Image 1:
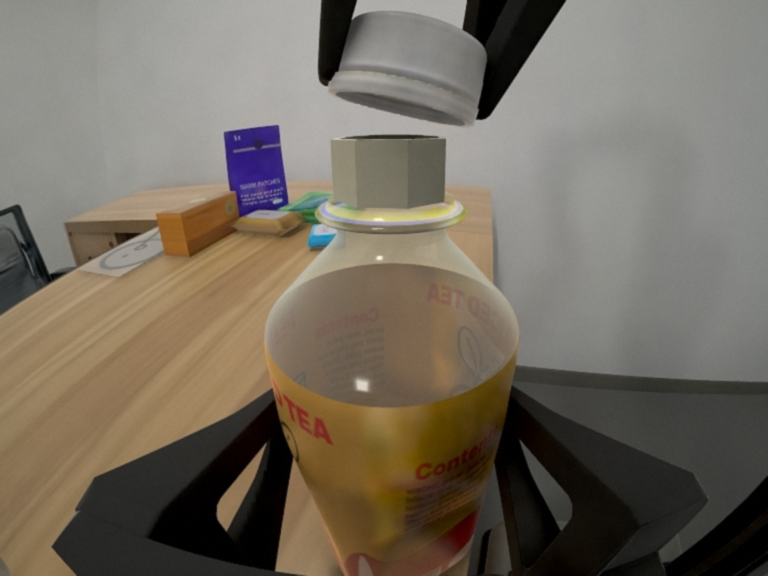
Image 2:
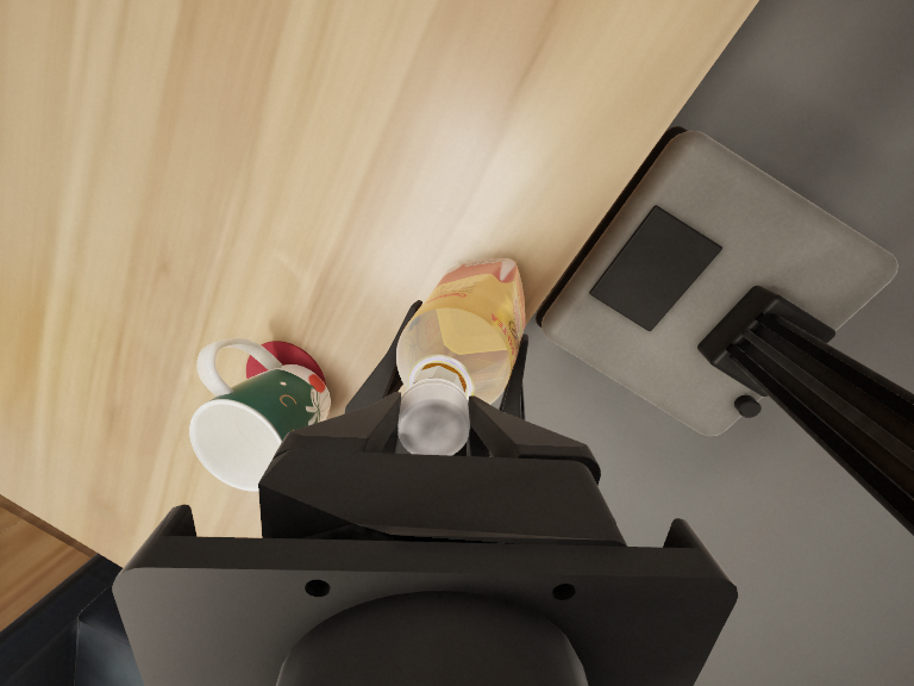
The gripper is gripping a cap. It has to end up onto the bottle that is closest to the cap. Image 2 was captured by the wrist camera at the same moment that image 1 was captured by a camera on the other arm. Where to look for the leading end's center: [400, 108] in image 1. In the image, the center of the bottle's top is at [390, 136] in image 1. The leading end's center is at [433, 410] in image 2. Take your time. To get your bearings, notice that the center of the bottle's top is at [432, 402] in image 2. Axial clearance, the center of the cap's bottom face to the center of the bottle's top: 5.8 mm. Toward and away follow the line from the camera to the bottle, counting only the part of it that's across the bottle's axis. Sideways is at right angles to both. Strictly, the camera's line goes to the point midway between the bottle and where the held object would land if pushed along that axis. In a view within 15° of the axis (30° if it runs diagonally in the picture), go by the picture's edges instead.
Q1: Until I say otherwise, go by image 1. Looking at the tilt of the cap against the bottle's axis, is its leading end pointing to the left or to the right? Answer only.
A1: Left
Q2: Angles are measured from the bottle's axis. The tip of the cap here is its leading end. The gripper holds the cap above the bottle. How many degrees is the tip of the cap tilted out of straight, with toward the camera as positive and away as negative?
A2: +5°
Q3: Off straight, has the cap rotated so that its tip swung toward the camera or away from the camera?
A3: Toward the camera
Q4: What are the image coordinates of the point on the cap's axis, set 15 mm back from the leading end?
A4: [417, 41]
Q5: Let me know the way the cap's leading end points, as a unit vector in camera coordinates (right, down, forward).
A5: [-0.23, 0.89, 0.39]
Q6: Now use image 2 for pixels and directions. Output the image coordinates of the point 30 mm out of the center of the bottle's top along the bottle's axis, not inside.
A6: [411, 442]
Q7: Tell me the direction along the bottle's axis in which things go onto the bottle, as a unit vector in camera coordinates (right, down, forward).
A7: [0.20, -0.36, 0.91]
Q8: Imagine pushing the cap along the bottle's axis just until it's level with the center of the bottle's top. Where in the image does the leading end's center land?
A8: [437, 403]
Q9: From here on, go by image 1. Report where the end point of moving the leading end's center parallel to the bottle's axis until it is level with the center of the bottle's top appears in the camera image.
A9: [400, 136]
